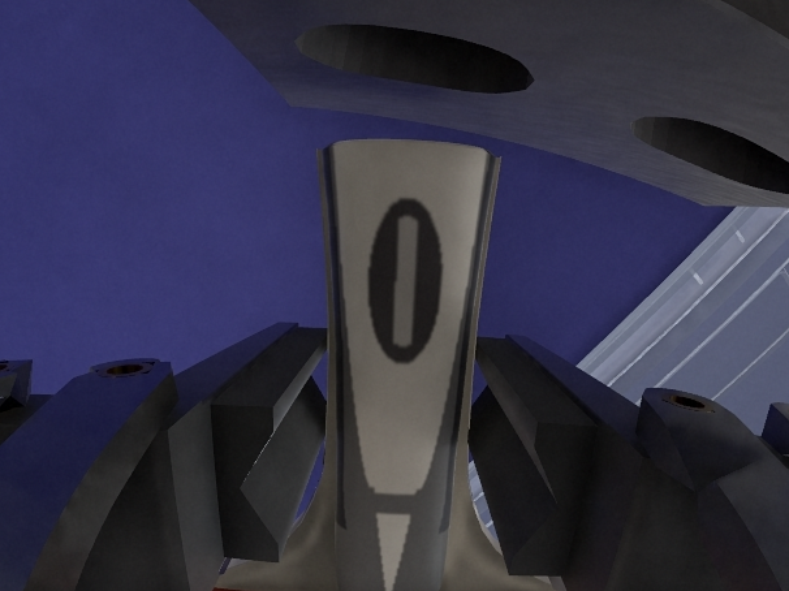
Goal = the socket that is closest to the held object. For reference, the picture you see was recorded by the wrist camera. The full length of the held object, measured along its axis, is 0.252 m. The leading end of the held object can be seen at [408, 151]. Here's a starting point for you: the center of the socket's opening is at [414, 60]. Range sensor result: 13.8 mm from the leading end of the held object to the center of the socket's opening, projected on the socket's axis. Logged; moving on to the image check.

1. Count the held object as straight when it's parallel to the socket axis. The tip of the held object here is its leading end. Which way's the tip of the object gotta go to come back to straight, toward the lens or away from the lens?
Toward
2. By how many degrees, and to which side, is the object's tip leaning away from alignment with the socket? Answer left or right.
8 degrees, left
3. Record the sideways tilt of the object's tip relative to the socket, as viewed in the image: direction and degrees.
Left, 8°
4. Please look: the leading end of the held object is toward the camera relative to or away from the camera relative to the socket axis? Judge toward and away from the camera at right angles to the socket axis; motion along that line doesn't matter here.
Away
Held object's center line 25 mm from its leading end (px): [404, 275]
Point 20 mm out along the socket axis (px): [394, 170]
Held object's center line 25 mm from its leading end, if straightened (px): [387, 273]
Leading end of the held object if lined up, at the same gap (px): [401, 135]
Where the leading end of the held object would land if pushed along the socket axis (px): [420, 86]
